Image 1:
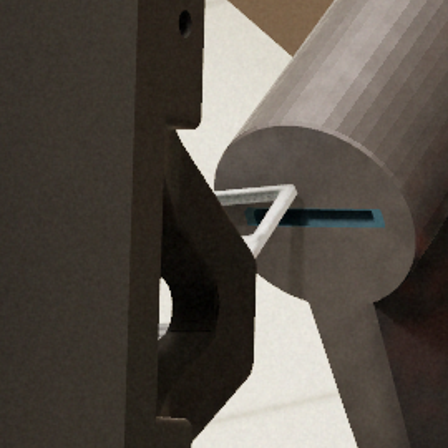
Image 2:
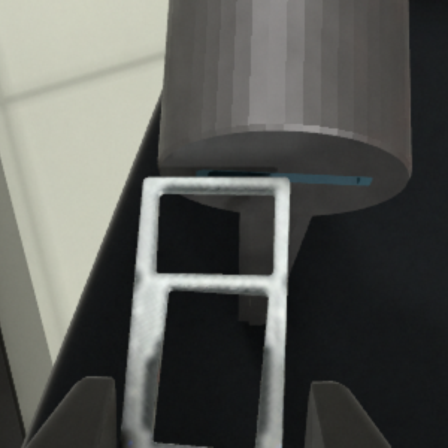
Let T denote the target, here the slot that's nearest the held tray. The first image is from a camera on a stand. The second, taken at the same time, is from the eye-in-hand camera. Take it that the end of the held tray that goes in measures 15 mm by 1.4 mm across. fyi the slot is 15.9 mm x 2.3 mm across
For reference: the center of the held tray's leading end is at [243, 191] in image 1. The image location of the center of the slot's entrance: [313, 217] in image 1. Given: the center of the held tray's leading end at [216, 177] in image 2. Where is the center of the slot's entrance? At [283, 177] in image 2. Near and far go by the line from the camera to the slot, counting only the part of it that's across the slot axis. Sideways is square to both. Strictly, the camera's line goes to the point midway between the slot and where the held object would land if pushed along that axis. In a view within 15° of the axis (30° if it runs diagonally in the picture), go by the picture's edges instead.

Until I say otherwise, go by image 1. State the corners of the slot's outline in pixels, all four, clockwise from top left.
[252, 208], [371, 210], [376, 226], [257, 224]
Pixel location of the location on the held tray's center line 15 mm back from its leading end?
[193, 266]
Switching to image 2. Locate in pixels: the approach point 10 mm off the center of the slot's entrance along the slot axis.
[281, 270]
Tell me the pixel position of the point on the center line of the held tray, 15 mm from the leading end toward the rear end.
[209, 326]
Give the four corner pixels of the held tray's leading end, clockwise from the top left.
[143, 174], [289, 176], [289, 180], [144, 178]
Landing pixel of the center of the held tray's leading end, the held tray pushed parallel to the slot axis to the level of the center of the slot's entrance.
[217, 157]
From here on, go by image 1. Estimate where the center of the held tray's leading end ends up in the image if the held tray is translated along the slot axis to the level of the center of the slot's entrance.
[250, 182]
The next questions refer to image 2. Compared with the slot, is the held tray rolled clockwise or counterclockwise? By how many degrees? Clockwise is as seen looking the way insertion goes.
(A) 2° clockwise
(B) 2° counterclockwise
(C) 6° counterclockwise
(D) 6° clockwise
C
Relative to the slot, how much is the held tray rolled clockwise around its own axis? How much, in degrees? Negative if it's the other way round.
-6
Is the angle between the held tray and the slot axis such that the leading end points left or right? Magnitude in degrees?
0°
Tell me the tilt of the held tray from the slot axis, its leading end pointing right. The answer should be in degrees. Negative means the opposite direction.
0
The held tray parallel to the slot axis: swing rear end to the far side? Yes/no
No
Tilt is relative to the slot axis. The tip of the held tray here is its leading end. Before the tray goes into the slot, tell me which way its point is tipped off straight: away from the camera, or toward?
Toward
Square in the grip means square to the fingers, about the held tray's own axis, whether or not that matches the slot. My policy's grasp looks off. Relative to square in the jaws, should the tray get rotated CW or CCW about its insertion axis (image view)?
CW
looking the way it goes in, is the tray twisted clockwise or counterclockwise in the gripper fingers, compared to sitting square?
counterclockwise
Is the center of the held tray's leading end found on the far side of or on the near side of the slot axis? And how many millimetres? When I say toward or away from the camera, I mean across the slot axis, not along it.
5.2 mm to the near side
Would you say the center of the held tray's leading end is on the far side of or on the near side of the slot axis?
Near side
